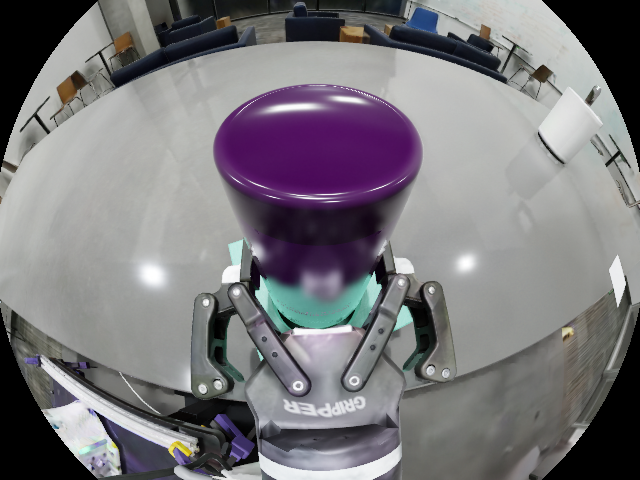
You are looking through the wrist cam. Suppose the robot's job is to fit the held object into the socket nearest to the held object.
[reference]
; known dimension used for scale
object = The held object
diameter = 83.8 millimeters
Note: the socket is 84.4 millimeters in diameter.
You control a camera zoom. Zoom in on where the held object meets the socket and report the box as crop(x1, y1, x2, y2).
crop(150, 40, 470, 360)
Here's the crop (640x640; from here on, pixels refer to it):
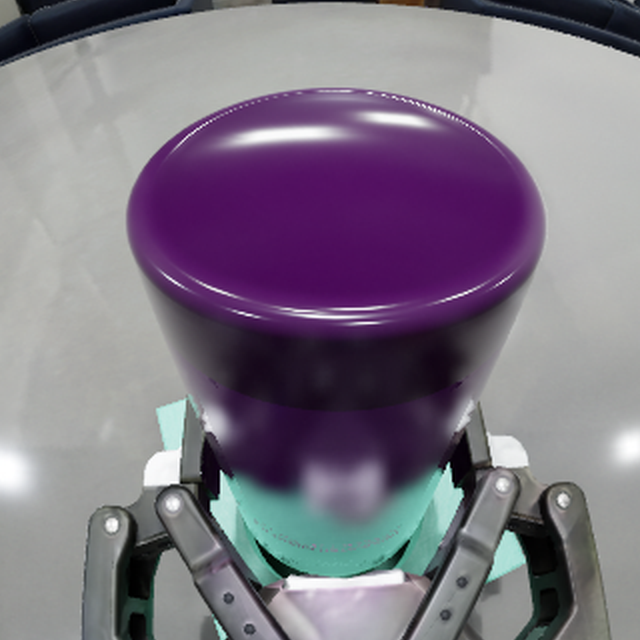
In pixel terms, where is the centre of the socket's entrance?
(333, 504)
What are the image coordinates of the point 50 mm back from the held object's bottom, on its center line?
(333, 441)
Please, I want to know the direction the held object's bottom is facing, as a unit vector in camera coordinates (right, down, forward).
[-0.02, 0.48, 0.88]
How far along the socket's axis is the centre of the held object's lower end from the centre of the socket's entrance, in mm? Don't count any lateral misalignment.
Unclear when looking along the axis: probably 0 to 15 mm. A side view would settle it.
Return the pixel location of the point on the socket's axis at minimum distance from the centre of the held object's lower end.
(333, 501)
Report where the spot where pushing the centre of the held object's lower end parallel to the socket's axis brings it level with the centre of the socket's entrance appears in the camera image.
(332, 487)
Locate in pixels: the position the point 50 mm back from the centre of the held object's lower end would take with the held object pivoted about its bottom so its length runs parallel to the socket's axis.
(333, 452)
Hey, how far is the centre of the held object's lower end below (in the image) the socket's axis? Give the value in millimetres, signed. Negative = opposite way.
-7.9
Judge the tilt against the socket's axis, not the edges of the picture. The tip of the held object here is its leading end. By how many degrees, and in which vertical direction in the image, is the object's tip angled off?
5° down
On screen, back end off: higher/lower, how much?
Higher, 5°
